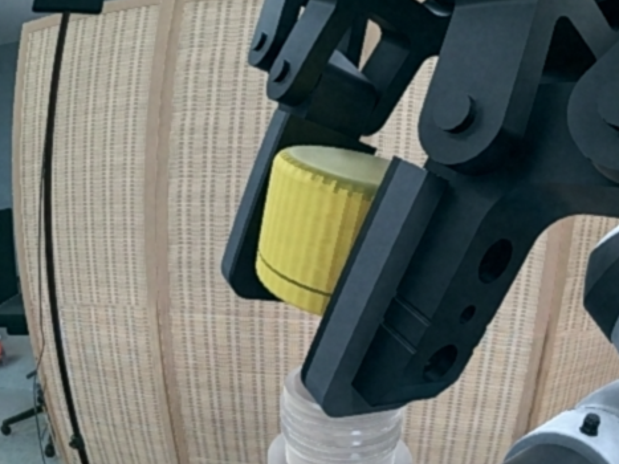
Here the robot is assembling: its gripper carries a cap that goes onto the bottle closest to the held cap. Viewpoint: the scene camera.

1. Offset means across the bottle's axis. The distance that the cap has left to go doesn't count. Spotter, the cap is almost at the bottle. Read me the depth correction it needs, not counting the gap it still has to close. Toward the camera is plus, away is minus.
-4.8 mm

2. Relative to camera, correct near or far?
Far

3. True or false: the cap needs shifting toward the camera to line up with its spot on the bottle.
False

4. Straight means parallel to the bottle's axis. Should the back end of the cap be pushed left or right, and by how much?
Left, 9°

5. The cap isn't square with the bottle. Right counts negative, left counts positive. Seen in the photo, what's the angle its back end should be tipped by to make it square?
9°

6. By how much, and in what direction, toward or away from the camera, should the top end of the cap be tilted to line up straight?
12° away from the camera

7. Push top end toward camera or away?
away

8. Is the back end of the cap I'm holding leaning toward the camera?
Yes.

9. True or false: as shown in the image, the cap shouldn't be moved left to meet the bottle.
True

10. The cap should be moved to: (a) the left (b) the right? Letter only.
b
